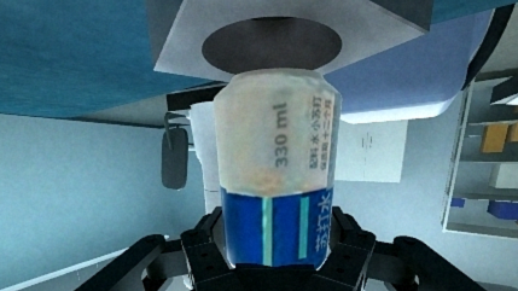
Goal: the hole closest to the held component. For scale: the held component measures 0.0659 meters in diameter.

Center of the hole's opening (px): (271, 55)
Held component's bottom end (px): (276, 79)
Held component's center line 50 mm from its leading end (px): (276, 176)
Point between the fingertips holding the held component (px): (276, 219)
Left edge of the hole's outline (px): (204, 58)
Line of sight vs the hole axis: 70 degrees

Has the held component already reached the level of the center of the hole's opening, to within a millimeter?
No
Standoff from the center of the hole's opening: 10.3 mm
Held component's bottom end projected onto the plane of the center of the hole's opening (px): (276, 56)

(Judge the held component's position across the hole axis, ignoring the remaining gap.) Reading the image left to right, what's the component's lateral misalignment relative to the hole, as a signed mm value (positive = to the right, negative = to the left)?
+2.8 mm

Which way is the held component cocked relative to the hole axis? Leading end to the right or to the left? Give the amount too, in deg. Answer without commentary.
0 degrees

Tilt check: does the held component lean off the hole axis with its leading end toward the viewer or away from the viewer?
Toward

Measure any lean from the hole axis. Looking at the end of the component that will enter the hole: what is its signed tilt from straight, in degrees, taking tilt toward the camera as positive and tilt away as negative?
6°

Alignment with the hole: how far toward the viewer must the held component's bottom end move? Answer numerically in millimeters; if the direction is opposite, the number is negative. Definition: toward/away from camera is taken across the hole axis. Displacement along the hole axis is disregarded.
1.4
